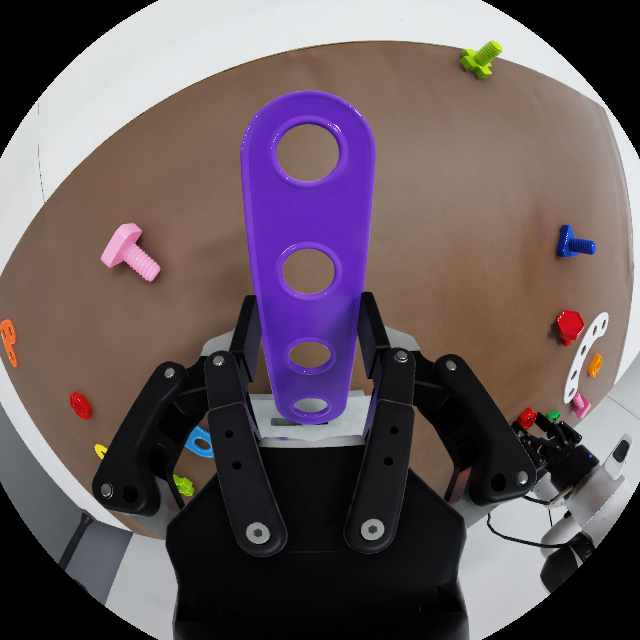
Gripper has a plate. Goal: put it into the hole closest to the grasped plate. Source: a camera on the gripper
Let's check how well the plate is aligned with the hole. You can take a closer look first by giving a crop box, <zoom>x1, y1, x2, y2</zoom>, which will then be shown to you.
<zoom>170, 200, 450, 480</zoom>
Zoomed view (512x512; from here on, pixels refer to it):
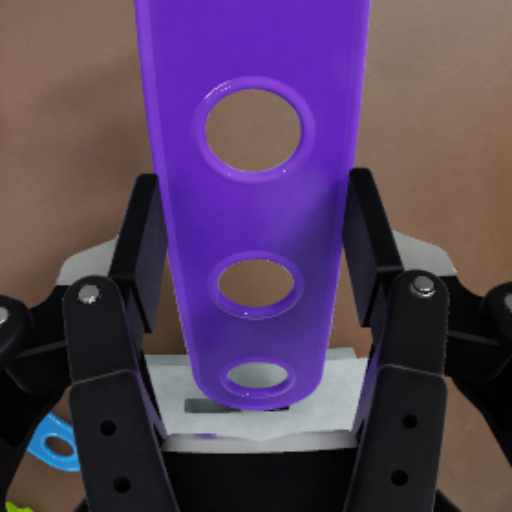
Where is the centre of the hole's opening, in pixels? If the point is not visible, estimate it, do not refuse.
(236, 405)
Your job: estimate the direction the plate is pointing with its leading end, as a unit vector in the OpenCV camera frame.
[-0.02, 0.80, 0.60]
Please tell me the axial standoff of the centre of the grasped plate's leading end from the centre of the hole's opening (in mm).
11
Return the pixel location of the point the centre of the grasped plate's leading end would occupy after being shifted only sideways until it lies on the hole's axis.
(234, 394)
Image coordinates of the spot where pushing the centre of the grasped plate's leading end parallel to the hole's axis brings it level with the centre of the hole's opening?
(259, 417)
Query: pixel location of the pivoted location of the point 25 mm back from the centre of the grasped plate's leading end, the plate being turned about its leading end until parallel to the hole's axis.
(256, 381)
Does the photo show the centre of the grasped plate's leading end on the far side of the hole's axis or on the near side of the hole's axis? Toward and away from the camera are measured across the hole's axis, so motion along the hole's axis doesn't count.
near side
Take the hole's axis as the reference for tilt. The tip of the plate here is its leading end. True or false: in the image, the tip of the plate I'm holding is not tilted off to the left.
False
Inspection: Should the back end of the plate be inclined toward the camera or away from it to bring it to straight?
The back end should be inclined 4° toward the camera.
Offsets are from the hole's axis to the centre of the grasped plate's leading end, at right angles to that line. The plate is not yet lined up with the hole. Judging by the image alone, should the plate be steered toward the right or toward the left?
Toward the left
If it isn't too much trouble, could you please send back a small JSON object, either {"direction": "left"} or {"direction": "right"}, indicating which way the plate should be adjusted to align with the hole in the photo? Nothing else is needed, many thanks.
{"direction": "left"}
